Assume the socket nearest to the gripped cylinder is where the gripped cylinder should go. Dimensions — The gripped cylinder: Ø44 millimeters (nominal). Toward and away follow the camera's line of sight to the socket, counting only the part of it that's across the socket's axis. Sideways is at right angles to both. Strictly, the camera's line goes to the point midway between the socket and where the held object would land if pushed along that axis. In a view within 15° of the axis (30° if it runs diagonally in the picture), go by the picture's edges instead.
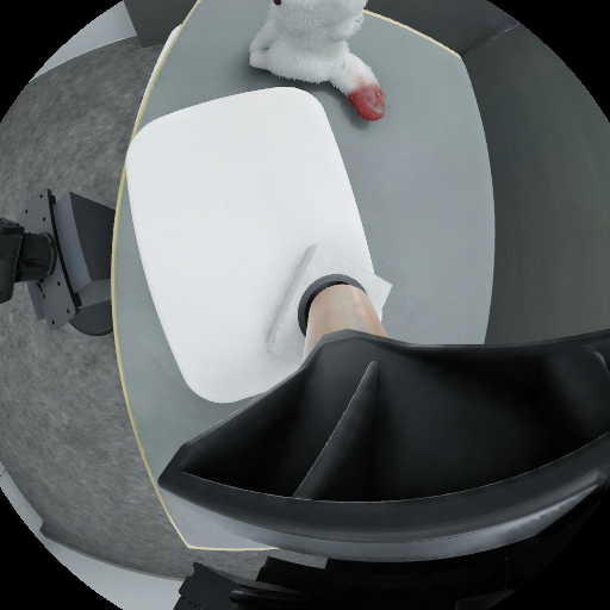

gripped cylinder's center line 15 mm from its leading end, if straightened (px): (350, 319)
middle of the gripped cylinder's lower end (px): (341, 315)
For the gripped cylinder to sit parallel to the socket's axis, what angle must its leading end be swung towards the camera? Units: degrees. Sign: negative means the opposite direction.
+8
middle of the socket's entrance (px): (336, 313)
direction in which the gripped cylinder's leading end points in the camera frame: [0.07, -0.38, 0.92]
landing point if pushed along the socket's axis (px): (336, 312)
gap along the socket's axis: 11 mm
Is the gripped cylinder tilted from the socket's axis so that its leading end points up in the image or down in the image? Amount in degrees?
up, 20 degrees
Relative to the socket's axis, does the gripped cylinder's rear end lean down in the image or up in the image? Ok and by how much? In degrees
down, 20 degrees
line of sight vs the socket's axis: 23 degrees
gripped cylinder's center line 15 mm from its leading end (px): (343, 325)
